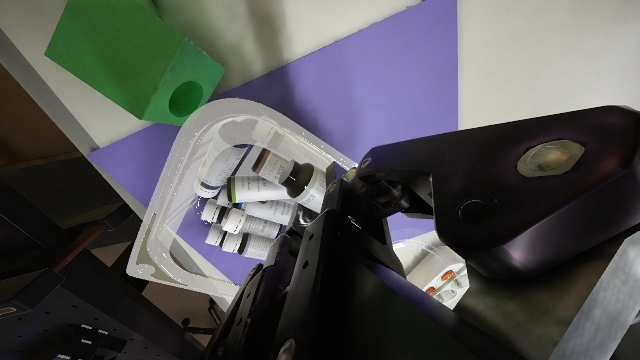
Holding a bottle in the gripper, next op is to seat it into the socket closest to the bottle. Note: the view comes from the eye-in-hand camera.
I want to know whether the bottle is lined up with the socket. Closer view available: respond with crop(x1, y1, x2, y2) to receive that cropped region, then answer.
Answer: crop(60, 0, 420, 360)
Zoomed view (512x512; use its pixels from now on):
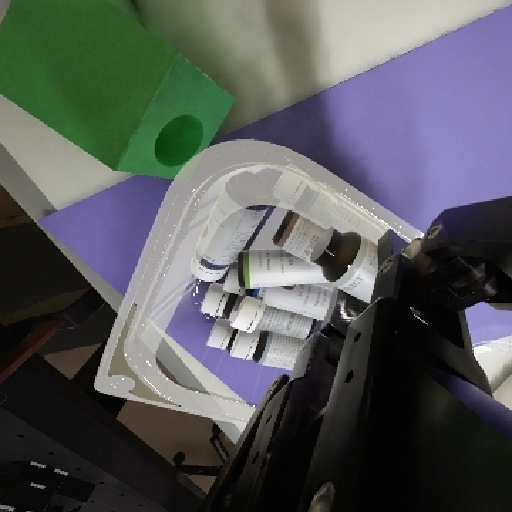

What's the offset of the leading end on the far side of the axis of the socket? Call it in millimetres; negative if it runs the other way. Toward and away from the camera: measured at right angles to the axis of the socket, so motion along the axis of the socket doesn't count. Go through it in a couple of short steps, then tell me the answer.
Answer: Leading end at (321,243), socket at (180,141)
Gap along the axis ≈ 73.8 mm
Pushed straight in, it lands at (159,129)
Its miss has a component of 24.7 px toward the camera
Scale that way ≈ 1.82 px/mm
Offset = 24.7 / 1.82 = 13.6 mm
Answer: -13.6

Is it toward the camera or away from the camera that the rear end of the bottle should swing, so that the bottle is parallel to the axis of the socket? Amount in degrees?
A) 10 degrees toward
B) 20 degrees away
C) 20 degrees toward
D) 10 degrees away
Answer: C
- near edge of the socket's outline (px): (162,128)
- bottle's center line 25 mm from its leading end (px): (369,273)
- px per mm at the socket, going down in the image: 2.4
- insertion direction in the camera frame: [-0.81, -0.58, -0.09]
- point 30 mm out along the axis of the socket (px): (241,184)
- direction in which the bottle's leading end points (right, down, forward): [-0.76, -0.49, -0.42]
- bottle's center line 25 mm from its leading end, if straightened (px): (372,279)
